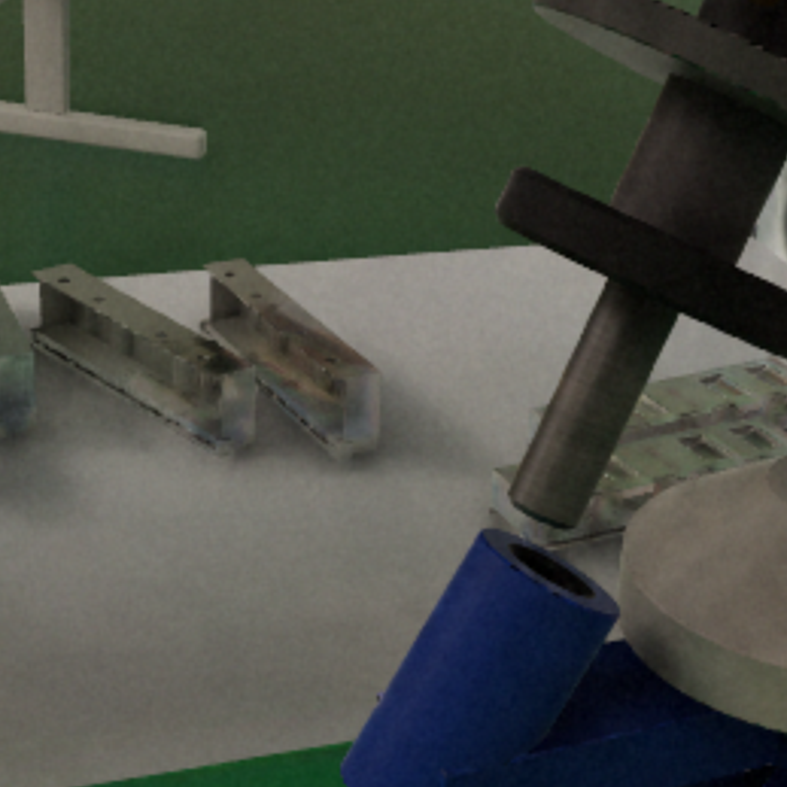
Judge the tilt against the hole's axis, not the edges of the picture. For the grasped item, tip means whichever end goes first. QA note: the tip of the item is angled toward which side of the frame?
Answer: Right

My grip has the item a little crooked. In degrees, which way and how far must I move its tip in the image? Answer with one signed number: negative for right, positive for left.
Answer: 4.5°

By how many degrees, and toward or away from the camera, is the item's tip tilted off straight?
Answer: 3.3 degrees, toward the camera.

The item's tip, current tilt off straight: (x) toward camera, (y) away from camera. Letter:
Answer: x

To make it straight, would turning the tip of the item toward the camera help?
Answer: No

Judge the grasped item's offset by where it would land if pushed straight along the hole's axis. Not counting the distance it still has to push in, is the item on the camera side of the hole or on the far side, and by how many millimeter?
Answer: On the camera side, 3 mm.

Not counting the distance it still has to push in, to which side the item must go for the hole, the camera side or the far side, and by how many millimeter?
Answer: To the far side, 3 mm.

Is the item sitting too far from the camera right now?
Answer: No

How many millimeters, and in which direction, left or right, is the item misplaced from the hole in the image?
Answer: 4 mm, left

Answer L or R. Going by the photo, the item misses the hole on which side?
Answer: L

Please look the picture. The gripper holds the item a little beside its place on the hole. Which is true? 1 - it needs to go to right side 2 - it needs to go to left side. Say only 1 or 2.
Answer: 1
